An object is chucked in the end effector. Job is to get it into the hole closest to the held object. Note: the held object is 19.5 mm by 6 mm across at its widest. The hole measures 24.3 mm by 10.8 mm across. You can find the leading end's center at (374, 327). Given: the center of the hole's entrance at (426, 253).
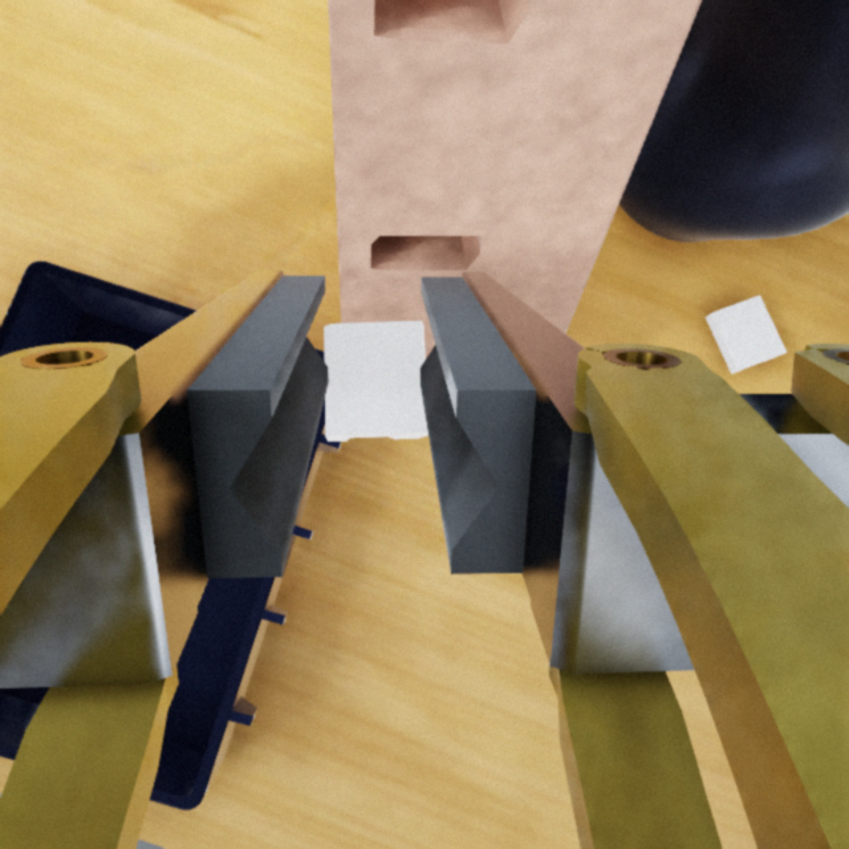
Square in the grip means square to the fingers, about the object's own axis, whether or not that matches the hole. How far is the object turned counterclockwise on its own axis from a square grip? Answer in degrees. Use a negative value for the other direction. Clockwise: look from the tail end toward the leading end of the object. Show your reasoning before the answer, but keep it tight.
Across its leading end, its midline runs from (325, 329) to (423, 326)
Square in the fingers, that would run from (324, 328) to (423, 326)
So it's rolled about 2° counterclockwise
Final answer: 2
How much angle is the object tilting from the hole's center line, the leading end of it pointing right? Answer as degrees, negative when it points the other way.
2
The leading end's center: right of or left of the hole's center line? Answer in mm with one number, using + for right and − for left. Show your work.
Leading end at (374, 327), hole at (426, 253)
Gap along the axis ≈ 23.3 mm
Pushed straight in, it lands at (370, 240)
Its miss has a component of 54.8 px left
Scale that way ≈ 4.62 px/mm
Offset = 54.8 / 4.62 = 11.9 mm
Final answer: -11.9
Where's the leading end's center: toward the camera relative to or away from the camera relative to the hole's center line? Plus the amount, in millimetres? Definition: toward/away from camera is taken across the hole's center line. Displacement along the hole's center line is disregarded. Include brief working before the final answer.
Leading end at (374, 327), hole at (426, 253)
Gap along the axis ≈ 23.3 mm
Pushed straight in, it lands at (370, 240)
Its miss has a component of 17.1 px toward the camera
Scale that way ≈ 3.29 px/mm
Offset = 17.1 / 3.29 = 5.2 mm
Final answer: toward, 5.2 mm
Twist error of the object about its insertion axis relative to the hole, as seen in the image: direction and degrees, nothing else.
counterclockwise 4°
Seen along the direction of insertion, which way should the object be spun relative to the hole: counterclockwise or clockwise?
It should be spun clockwise.
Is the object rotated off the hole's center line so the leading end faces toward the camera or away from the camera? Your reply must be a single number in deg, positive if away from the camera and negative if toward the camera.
-17
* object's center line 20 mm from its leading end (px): (377, 426)
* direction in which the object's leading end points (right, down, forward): [-0.04, -0.98, 0.21]
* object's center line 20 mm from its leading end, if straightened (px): (378, 414)
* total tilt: 17°
